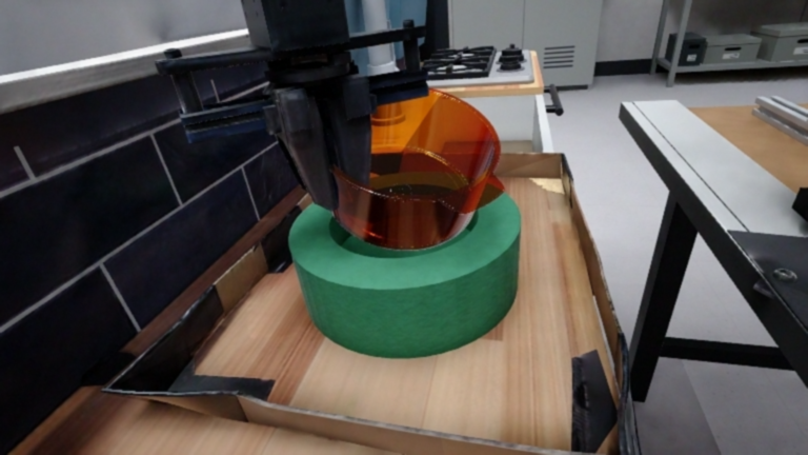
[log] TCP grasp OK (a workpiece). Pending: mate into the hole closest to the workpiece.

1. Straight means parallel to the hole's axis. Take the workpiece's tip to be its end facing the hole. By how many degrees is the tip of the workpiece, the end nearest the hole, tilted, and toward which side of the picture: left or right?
10° to the left
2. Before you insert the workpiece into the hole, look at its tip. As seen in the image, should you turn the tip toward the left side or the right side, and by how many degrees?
The right side, 10 degrees
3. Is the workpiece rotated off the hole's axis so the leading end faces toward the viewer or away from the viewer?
Away
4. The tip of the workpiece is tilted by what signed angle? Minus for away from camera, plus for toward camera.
-20°
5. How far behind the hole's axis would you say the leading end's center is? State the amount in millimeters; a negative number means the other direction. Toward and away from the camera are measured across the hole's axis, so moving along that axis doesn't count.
-2.8
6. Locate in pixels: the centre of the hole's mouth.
(402, 215)
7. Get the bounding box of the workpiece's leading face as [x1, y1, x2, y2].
[326, 147, 473, 252]
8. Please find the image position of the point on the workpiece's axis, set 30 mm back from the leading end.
(406, 148)
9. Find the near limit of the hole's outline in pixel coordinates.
(407, 257)
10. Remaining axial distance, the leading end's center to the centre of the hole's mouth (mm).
14.6 mm
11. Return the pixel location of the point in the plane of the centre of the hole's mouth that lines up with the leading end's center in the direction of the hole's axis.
(403, 217)
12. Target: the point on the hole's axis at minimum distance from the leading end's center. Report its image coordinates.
(400, 191)
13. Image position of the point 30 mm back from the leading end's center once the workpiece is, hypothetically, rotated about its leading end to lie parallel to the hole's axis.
(394, 138)
